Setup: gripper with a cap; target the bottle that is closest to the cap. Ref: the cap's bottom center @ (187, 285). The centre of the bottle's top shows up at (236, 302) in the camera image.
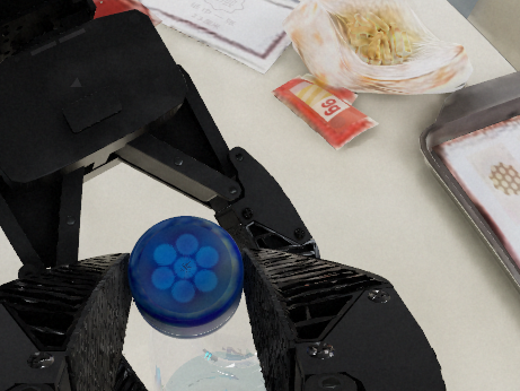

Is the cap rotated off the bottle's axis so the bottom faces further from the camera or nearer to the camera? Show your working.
Bottom at (187, 285)
10 mm back along its center line: (186, 275)
If it were straight, that would be at (186, 269)
The difference has a component of 5.5 px nearer to the camera
At about 3.35 px/mm, that's 5.5 / 3.35 = 1.6 mm
Its back end leans asin(1.6 / 10) = 9° that way, so its bottom points further from the camera
Answer: further
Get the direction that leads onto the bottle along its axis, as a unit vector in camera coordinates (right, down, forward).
[-0.08, 0.52, 0.85]
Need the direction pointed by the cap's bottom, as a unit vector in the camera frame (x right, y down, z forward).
[-0.07, 0.38, 0.92]
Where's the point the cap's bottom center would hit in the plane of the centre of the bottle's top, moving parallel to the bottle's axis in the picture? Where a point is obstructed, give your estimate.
(188, 301)
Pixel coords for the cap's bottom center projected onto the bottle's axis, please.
(238, 286)
